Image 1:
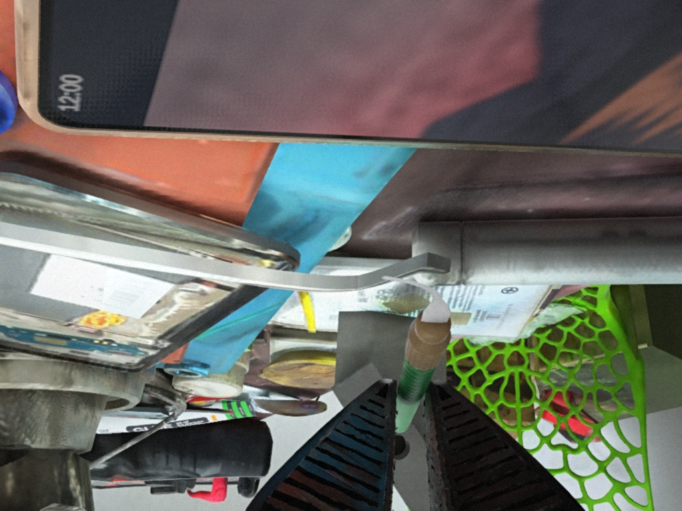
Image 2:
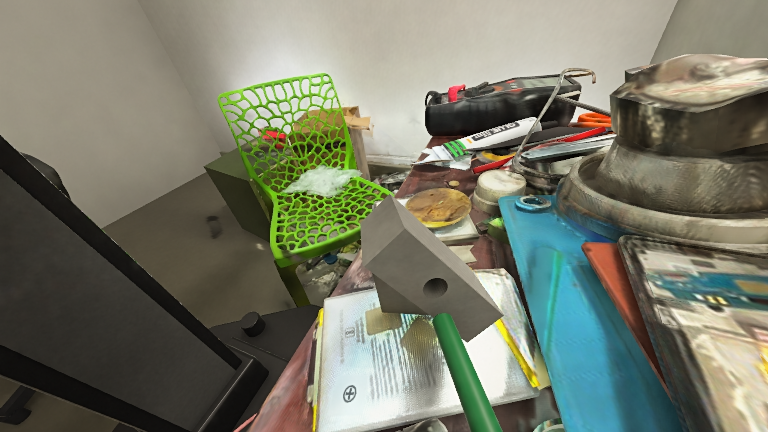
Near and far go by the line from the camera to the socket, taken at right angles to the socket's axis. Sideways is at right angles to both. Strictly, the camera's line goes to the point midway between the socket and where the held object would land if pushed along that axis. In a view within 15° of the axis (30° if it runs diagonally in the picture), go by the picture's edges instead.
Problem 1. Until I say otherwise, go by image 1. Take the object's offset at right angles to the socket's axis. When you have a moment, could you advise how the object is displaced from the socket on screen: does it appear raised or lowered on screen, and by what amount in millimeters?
Raised, 8.0 mm

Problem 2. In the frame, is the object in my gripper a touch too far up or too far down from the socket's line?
up

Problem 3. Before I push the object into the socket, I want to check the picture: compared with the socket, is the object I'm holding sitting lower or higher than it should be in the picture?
higher

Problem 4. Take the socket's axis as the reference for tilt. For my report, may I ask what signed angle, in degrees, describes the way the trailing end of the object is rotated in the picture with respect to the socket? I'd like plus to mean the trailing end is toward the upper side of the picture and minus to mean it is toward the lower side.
+7°
